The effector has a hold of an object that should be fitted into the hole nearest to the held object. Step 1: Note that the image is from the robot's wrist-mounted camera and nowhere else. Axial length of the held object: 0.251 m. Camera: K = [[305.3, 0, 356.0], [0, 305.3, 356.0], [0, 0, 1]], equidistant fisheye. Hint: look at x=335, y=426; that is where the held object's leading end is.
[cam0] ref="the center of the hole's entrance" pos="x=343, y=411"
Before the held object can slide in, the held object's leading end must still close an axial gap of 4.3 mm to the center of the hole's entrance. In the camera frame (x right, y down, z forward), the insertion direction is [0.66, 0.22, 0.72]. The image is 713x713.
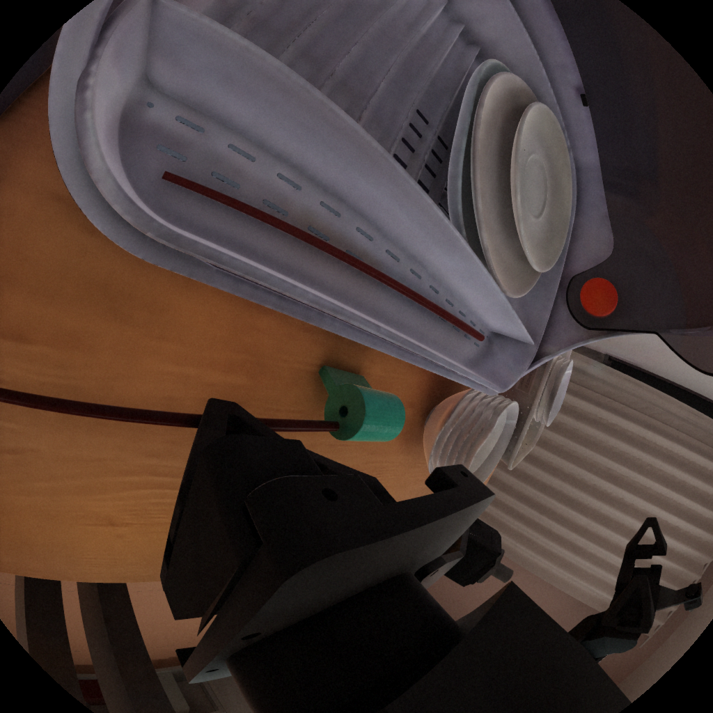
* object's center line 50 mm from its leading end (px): x=267, y=424
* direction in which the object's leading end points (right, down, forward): [0.61, 0.17, 0.77]
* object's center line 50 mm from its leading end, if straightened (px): x=263, y=418
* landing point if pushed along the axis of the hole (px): x=340, y=426
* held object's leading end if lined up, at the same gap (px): x=338, y=411
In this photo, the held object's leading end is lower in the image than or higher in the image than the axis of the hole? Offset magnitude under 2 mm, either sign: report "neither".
lower
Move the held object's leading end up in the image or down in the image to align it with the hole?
up
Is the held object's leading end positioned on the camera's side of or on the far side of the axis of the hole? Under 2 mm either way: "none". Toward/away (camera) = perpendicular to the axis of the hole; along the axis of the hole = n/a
none
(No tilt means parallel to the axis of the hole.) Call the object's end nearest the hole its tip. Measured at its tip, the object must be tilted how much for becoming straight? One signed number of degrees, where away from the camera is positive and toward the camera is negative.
-4°
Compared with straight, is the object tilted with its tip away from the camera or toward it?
It's tilted with its tip away from the camera.
